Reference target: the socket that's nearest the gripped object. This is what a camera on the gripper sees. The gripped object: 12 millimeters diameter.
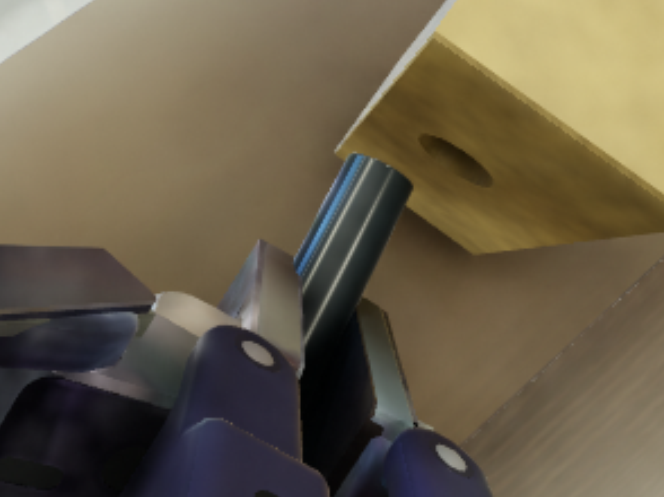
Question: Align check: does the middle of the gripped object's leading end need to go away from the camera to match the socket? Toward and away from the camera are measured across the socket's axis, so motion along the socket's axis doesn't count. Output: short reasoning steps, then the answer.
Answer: Leading end at (381, 171), socket at (455, 160)
Gap along the axis ≈ 10.0 mm
Pushed straight in, it lands at (414, 123)
Its miss has a component of 8.1 px towards the camera
Scale that way ≈ 1.64 px/mm
Offset = 8.1 / 1.64 = 4.9 mm
Answer: yes
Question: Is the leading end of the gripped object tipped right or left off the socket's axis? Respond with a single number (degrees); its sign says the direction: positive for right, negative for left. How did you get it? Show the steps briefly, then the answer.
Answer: Leading end at (381, 171)
20 mm back along its center line: (325, 282)
If it were straight, that would be at (310, 274)
The difference has a component of 17.3 px right
At about 6.44 px/mm, that's 17.3 / 6.44 = 2.7 mm
Its back end leans asin(2.7 / 20) = 8° that way, so its leading end points left
Answer: -8
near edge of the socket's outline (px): (463, 151)
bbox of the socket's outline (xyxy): [418, 134, 494, 187]
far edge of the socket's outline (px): (447, 169)
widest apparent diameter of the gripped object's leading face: 73 px
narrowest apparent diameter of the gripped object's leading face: 18 px
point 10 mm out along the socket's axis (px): (424, 208)
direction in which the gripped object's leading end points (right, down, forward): [0.45, -0.83, 0.34]
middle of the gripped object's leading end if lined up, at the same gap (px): (424, 208)
